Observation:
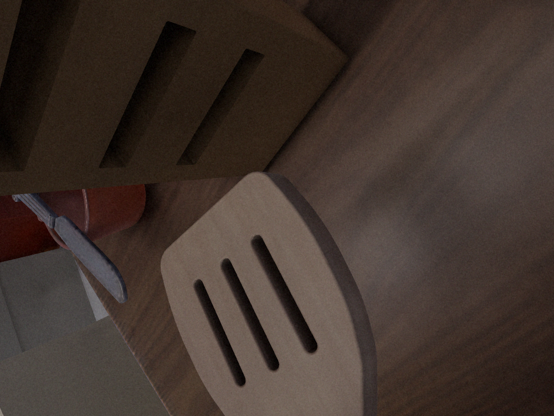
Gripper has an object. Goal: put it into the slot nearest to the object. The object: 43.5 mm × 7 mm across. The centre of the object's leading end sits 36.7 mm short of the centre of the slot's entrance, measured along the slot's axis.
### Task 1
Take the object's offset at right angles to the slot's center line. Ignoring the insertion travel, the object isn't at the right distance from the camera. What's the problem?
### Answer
It's too close to the camera.
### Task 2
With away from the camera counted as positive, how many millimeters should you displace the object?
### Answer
0.9 mm
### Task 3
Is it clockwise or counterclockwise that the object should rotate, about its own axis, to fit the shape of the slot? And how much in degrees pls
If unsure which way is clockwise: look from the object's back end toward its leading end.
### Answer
counterclockwise, 4°
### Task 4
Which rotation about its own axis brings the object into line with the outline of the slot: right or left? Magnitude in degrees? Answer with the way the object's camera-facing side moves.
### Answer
left, 4°
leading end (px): [211, 215]
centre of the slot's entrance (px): [143, 105]
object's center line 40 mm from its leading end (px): [294, 385]
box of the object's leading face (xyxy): [157, 165, 273, 256]
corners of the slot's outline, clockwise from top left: [166, 20], [197, 31], [126, 167], [97, 168]
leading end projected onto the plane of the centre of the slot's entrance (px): [133, 109]
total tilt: 10°
